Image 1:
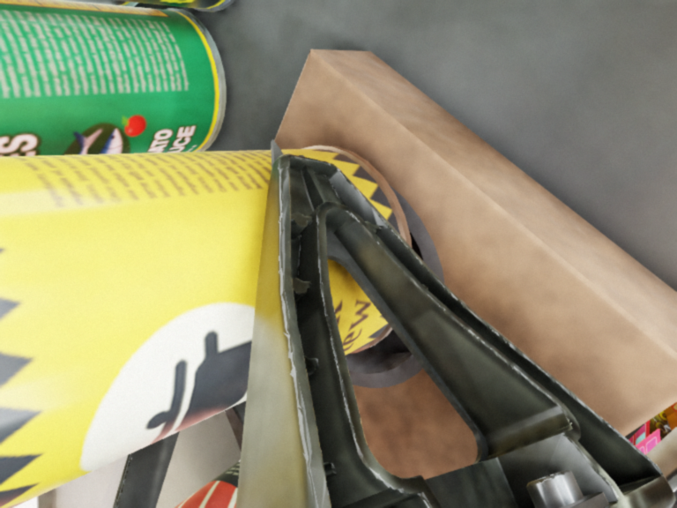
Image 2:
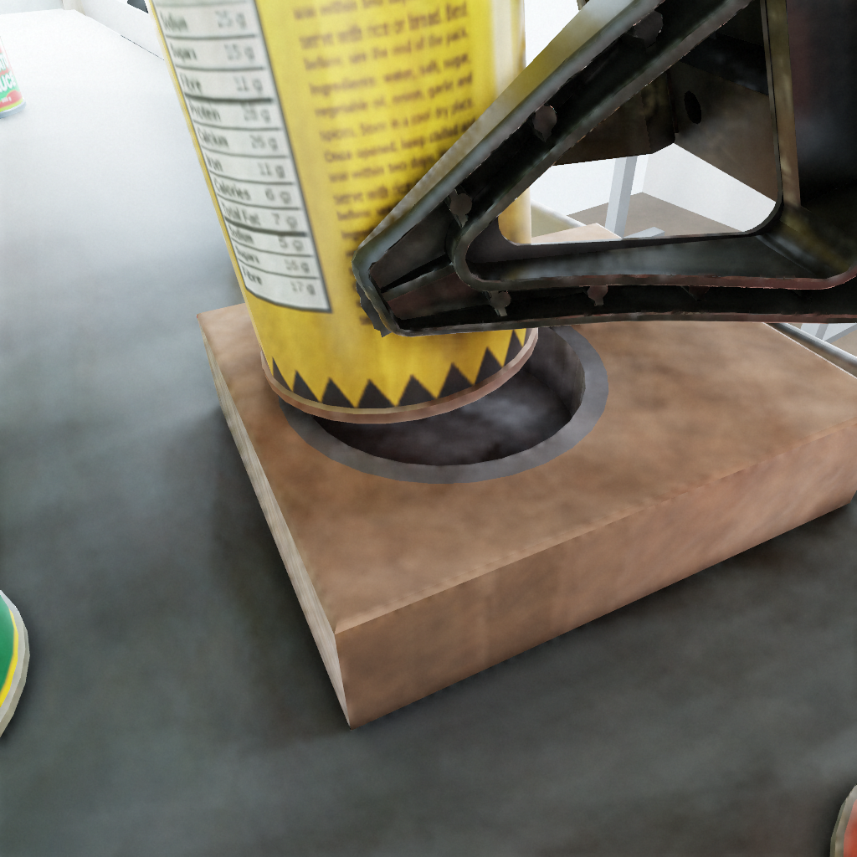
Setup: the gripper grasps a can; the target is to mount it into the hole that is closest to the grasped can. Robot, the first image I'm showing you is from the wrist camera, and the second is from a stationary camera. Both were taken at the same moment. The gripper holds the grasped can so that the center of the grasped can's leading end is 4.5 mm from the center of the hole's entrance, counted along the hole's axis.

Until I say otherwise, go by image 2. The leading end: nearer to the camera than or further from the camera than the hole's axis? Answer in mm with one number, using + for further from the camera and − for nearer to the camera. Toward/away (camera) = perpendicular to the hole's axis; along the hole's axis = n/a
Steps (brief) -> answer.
Image 2: leading end at (400, 338), hole at (442, 370)
Image 1: leading end at (328, 250), hole at (340, 279)
Let g be the gap along the axis, d the offset away from image 2's camera, and s the offset to the right in image 2
s ≈ -8.1 mm
In image 2 it looks 6.3 mm out along the axis: 0.82 g + 0.57 d + 0.02 s = 6.3
In image 1 it looks -0.3 mm out along the axis: 0.69 g - 0.72 d - 0.01 s = -0.3
Solving: g = 4.5 mm, d = 4.9 mm
So: 4.9
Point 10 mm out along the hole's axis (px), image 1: (316, 291)
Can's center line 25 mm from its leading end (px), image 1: (252, 268)
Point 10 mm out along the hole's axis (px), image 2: (442, 325)
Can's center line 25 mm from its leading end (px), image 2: (378, 215)
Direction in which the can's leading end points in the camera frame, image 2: [0.12, 0.76, 0.63]
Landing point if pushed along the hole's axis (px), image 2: (400, 357)
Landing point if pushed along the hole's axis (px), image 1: (339, 246)
